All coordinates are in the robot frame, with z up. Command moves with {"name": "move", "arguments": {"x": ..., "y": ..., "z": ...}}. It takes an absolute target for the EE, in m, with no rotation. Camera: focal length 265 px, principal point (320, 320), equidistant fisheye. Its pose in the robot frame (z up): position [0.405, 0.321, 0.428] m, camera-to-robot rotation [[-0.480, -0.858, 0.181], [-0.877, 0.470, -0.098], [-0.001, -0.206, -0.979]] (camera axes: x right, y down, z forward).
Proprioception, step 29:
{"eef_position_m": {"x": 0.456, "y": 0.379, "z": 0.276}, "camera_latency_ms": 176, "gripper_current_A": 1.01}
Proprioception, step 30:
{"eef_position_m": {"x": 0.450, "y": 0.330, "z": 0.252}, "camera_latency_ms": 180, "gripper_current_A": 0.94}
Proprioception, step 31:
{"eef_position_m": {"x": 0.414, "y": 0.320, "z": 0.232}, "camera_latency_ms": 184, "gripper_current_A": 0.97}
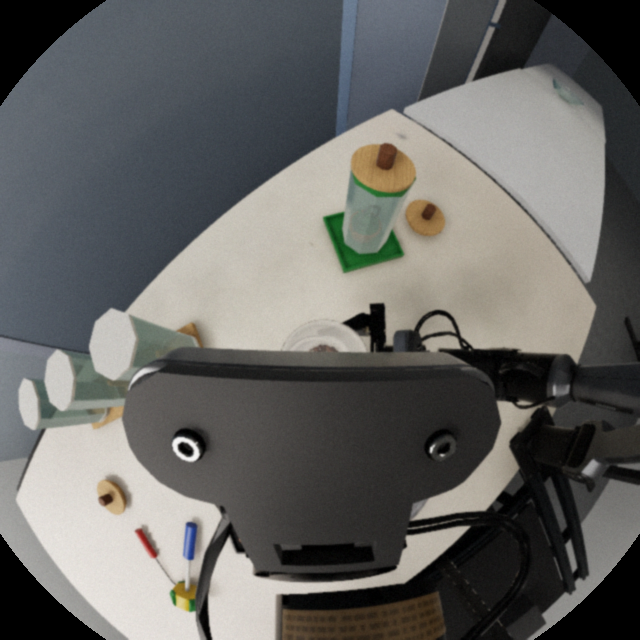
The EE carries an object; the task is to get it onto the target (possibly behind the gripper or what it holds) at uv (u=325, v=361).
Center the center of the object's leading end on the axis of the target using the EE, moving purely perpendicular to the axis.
{"name": "move", "arguments": {"x": 0.414, "y": 0.311, "z": 0.232}}
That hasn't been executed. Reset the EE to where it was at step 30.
{"name": "move", "arguments": {"x": 0.450, "y": 0.330, "z": 0.252}}
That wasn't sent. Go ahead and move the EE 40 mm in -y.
{"name": "move", "arguments": {"x": 0.414, "y": 0.280, "z": 0.232}}
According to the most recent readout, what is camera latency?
184 ms
